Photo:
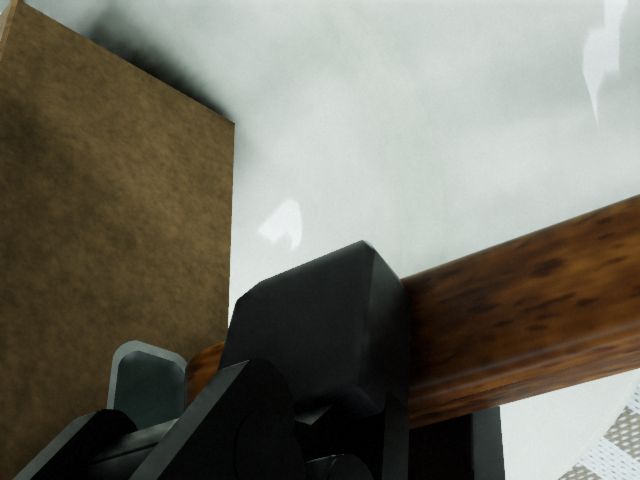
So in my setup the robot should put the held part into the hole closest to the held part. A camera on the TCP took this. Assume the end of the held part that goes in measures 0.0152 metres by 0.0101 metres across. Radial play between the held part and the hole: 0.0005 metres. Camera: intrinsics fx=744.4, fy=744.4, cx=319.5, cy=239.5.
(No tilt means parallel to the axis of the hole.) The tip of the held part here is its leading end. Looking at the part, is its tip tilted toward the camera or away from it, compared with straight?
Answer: toward
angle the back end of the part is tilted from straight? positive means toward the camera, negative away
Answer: -8°
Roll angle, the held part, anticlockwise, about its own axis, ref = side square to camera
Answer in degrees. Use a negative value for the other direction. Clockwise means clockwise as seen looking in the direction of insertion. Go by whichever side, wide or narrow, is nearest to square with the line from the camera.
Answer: -23
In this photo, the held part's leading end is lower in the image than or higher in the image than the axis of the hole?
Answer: Lower
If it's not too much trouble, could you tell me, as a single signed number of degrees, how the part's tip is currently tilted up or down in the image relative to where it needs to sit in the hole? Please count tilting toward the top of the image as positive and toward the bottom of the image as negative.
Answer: +7°
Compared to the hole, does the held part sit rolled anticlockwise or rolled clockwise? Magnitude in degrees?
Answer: Anticlockwise, 4°
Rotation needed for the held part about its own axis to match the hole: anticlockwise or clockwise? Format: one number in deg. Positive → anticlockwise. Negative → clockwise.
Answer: -4
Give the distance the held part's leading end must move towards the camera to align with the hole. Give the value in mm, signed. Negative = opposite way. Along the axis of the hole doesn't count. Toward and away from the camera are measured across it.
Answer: 1.9
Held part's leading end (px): [198, 417]
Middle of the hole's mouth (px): [151, 412]
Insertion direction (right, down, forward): [-0.69, 0.42, 0.59]
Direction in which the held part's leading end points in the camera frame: [-0.81, 0.34, 0.49]
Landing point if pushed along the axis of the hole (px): [172, 429]
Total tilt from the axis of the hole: 10°
